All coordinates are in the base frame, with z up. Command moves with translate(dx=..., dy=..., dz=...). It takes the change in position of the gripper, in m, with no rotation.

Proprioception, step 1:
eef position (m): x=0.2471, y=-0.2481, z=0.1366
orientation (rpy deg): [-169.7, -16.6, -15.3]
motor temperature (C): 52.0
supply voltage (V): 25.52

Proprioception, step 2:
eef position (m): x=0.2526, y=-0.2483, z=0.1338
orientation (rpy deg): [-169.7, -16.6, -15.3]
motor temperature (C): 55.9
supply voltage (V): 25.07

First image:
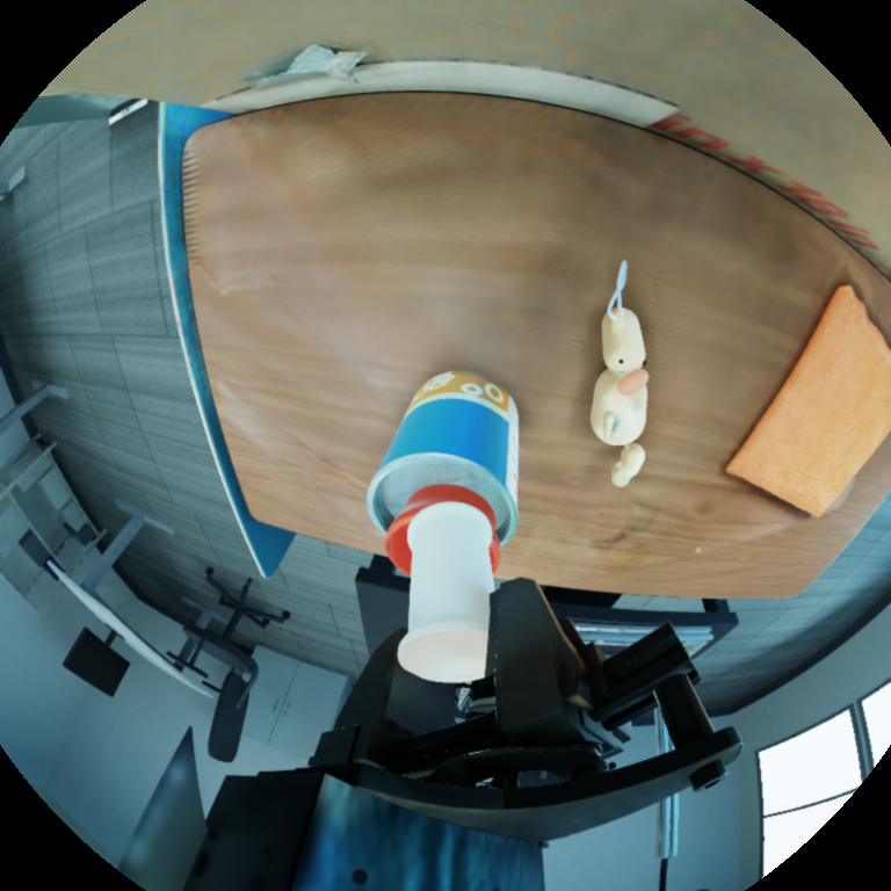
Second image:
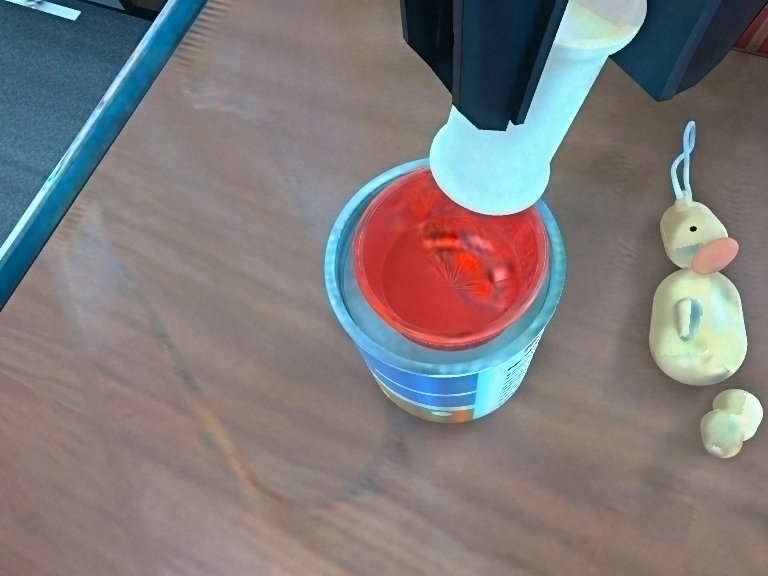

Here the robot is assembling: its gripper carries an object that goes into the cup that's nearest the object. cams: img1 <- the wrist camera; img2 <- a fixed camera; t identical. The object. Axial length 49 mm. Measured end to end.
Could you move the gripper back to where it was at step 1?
translate(dx=-0.0055, dy=0.0002, dz=0.0028)
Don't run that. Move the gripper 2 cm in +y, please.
translate(dx=0.0000, dy=0.0200, dz=0.0000)
